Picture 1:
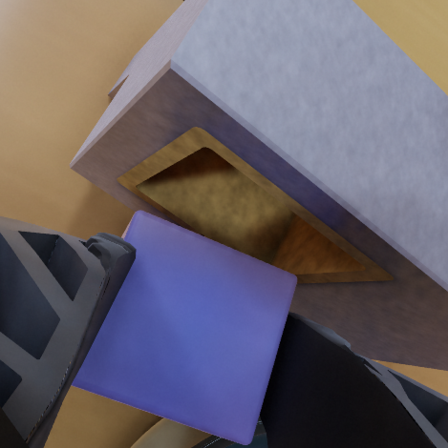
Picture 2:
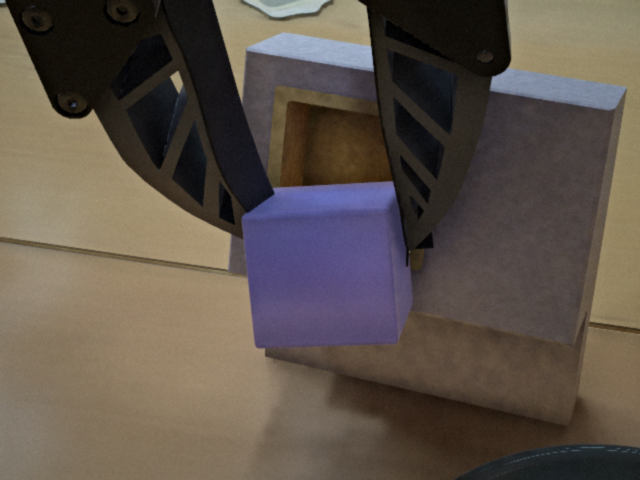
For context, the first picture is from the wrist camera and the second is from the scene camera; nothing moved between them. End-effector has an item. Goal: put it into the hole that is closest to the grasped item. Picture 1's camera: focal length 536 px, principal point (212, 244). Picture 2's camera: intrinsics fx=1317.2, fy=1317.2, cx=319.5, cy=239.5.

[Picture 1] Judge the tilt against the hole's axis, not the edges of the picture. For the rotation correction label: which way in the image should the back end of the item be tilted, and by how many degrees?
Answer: Left, 9°

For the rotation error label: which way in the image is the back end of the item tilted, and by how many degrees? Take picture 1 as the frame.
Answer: Right, 9°

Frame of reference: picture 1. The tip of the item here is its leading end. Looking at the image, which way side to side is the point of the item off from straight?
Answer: Left

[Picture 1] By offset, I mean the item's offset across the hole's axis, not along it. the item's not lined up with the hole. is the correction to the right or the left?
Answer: to the right

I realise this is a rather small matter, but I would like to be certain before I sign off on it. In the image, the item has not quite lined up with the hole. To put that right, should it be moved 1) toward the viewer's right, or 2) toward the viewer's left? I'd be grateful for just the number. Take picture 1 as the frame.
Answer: 1

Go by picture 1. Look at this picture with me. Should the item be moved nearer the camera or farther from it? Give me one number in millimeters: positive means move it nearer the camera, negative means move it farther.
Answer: +14 mm

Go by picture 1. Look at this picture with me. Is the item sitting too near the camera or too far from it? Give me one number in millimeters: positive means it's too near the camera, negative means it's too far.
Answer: -14 mm
